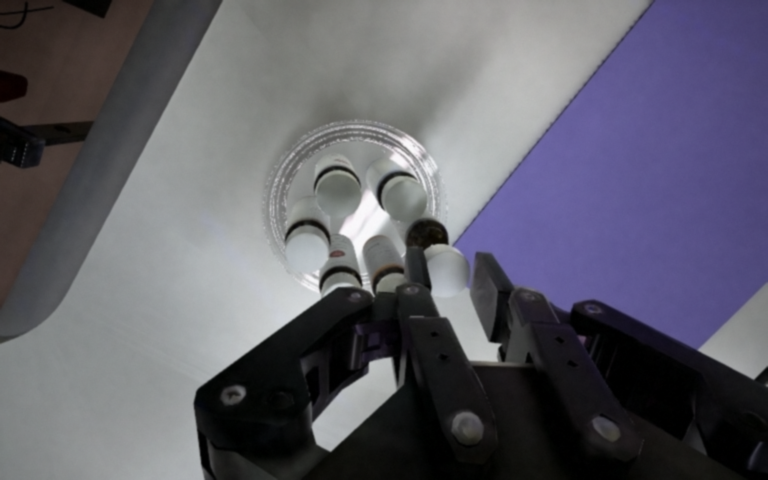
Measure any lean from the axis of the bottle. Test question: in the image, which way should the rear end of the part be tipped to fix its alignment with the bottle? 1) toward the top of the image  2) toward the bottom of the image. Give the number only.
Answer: 2

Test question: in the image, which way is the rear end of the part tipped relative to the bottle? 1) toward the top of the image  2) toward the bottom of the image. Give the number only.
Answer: 1

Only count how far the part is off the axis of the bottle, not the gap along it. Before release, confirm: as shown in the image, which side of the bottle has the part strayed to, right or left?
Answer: Left

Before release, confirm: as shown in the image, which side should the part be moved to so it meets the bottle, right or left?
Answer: Right

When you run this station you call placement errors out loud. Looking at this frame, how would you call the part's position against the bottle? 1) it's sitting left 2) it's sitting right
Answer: 1
